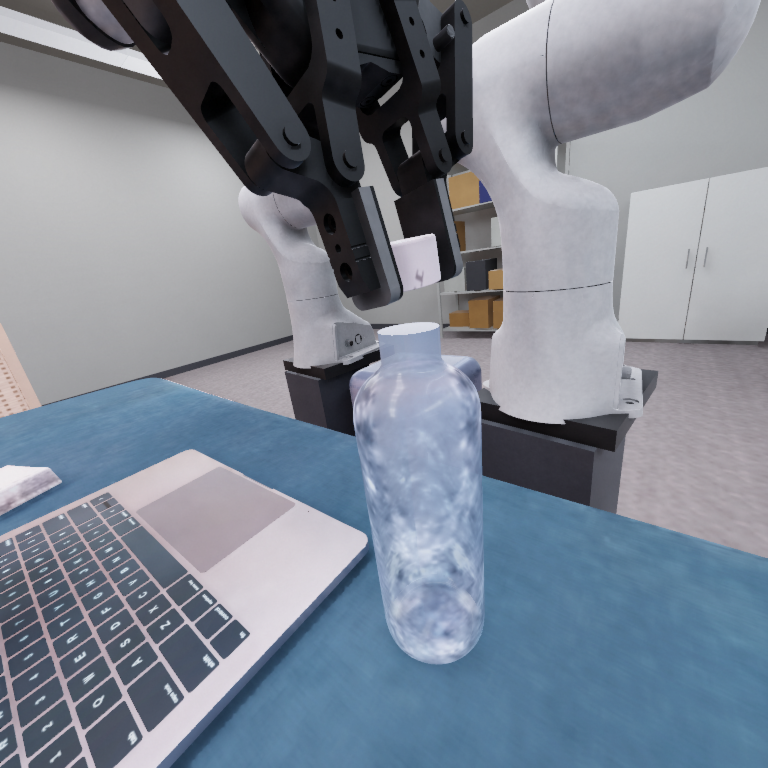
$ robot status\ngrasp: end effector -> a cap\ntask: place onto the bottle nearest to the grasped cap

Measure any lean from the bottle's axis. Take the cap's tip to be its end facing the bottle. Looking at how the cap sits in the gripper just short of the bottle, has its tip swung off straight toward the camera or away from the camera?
Its tip has swung 5° away from the camera.

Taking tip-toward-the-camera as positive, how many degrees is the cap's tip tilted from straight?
-5 degrees

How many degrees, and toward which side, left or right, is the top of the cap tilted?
4 degrees, left

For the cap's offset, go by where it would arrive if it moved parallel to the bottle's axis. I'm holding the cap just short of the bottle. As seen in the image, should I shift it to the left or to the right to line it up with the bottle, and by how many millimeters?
To the right, 1 mm

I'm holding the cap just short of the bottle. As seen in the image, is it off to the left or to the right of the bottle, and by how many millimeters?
To the left, 1 mm
